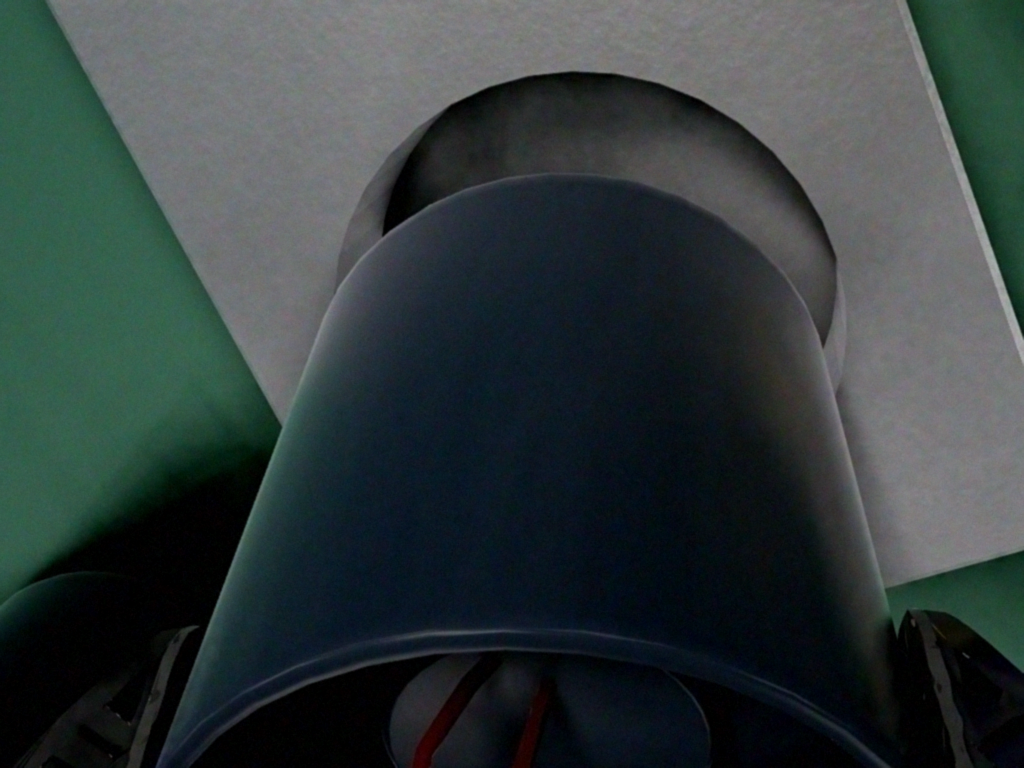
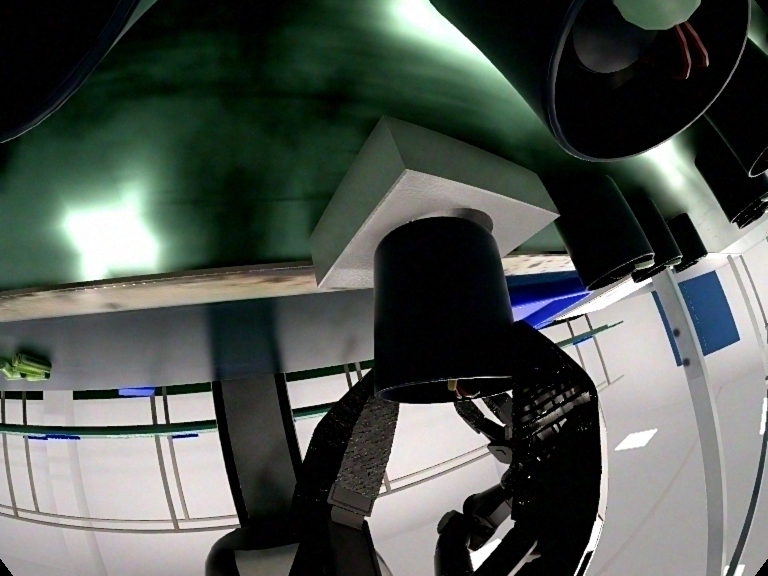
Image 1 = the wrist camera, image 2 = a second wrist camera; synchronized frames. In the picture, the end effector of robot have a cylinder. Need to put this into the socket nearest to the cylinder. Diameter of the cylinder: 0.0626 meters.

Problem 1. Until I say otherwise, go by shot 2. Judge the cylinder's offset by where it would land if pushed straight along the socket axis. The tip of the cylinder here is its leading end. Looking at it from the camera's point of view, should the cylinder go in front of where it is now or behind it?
behind
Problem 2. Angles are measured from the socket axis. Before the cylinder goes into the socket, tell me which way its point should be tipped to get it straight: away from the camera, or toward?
Toward
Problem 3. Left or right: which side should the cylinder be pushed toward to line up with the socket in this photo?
right
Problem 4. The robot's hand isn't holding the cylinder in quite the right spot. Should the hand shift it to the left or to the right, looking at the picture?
It should shift it to the right.
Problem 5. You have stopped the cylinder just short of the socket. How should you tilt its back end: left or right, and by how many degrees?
Right, 10°
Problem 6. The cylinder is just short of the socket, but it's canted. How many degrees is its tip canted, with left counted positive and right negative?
-10°
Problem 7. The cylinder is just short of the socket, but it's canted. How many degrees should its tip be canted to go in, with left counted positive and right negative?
+10°
